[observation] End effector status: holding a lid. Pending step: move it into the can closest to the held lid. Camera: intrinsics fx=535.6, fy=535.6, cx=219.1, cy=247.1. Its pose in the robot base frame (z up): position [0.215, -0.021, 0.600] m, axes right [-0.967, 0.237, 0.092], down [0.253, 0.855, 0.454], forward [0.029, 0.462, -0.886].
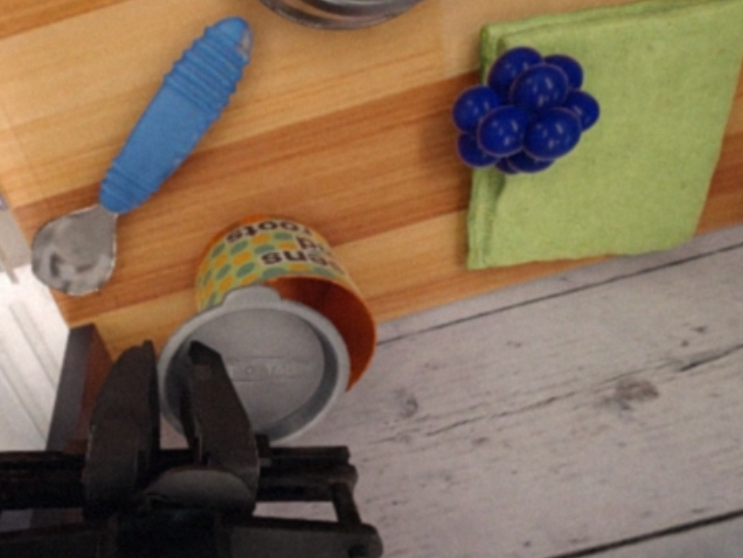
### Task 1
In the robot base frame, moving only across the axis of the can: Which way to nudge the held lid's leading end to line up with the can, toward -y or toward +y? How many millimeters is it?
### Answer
+y, 3.8 mm
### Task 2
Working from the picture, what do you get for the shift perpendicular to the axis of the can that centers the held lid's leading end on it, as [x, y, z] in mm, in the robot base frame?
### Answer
[-16.0, 3.8, 0.0]
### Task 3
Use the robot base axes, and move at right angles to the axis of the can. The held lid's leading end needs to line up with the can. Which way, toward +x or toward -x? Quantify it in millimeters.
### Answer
-x, 16.0 mm
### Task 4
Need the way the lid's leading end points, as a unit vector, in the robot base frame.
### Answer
[-0.01, 0.01, -1.00]
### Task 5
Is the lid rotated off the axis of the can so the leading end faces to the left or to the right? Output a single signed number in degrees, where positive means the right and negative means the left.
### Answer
0
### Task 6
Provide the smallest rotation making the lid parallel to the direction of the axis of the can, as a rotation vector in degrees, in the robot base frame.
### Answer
[0, 0, 0]
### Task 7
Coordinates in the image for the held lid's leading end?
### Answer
(249, 369)
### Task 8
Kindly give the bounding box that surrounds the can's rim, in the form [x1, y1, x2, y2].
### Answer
[208, 277, 372, 413]
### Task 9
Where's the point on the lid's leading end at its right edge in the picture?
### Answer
(326, 349)
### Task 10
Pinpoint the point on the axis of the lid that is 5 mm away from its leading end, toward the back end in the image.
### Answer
(251, 379)
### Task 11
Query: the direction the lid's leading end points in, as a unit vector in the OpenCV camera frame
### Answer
[-0.08, -0.45, 0.89]
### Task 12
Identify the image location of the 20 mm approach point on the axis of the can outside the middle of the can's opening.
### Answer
(304, 388)
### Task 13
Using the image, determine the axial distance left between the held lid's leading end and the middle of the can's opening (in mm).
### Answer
9.0 mm
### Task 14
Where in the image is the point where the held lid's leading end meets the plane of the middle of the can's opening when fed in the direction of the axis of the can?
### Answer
(246, 353)
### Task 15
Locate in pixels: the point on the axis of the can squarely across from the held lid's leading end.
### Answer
(296, 366)
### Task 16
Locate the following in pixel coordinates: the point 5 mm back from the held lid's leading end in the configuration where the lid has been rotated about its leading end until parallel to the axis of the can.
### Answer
(252, 379)
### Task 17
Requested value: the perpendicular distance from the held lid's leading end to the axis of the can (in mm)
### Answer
16.4 mm
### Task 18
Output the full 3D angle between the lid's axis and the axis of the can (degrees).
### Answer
1 degree
